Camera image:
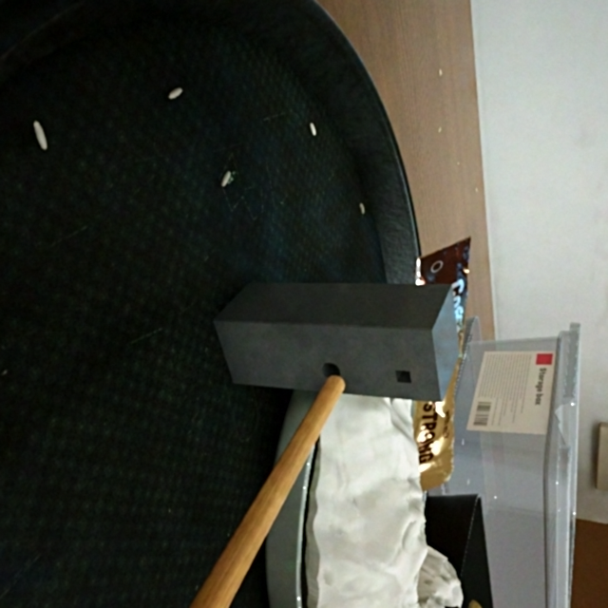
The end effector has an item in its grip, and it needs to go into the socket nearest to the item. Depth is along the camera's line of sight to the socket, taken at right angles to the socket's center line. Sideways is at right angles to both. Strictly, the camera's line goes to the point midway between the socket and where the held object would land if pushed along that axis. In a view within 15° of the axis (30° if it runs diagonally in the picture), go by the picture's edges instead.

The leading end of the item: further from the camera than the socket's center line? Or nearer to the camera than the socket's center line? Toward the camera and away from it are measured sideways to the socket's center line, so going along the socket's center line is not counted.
Nearer

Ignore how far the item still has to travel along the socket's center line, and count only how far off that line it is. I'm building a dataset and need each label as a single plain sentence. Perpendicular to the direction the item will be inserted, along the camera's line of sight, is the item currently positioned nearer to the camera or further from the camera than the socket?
It is positioned nearer to the camera.

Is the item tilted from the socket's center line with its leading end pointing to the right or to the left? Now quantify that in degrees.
1° left

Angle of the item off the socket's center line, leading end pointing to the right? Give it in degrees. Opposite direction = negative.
-1

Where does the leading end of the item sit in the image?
(337, 381)

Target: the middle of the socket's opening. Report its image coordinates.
(330, 371)

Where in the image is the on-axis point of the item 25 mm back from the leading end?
(303, 439)

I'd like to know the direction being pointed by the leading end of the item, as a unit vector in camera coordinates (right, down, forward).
[0.39, -0.51, 0.76]

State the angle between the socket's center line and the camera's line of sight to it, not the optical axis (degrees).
44

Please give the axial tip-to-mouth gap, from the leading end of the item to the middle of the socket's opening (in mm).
9.1

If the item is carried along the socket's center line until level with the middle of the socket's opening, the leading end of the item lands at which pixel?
(347, 362)

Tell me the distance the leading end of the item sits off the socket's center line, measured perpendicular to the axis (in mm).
7.4

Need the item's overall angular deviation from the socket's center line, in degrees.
1
